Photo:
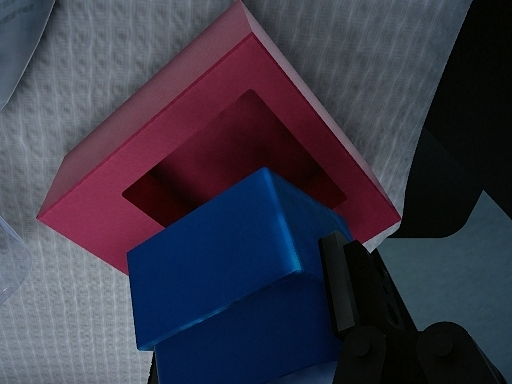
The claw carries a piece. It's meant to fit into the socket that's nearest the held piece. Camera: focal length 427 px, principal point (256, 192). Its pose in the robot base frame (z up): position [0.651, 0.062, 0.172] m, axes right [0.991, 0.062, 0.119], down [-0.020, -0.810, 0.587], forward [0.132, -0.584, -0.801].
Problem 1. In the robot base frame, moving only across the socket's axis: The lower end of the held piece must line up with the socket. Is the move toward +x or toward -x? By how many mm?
-x, 1 mm

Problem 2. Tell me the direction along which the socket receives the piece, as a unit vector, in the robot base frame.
[0.00, 0.00, -1.00]

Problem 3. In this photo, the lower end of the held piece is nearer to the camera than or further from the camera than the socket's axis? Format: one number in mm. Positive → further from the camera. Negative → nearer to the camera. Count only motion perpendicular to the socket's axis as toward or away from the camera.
+7

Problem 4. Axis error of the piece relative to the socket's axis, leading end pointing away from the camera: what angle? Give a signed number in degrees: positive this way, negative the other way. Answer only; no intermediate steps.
-22.1

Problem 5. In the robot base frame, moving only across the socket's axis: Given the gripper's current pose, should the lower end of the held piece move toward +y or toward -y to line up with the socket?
+y

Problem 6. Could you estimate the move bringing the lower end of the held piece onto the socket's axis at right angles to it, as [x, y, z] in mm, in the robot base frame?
[-0.6, 7.4, 0.0]

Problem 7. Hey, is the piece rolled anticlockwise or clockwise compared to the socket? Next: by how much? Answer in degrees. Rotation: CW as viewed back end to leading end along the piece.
anticlockwise, 0.6°

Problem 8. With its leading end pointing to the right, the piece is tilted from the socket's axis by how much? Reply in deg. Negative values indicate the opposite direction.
-6.4

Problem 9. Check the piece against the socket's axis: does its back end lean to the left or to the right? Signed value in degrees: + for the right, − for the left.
+6.4
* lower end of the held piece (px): (243, 235)
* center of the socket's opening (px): (239, 196)
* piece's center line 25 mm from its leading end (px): (259, 294)
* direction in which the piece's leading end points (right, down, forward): [-0.25, -0.82, 0.51]
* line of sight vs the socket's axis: 37.0°
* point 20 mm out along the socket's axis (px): (243, 227)
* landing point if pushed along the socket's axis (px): (239, 210)
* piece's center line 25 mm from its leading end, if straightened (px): (250, 282)
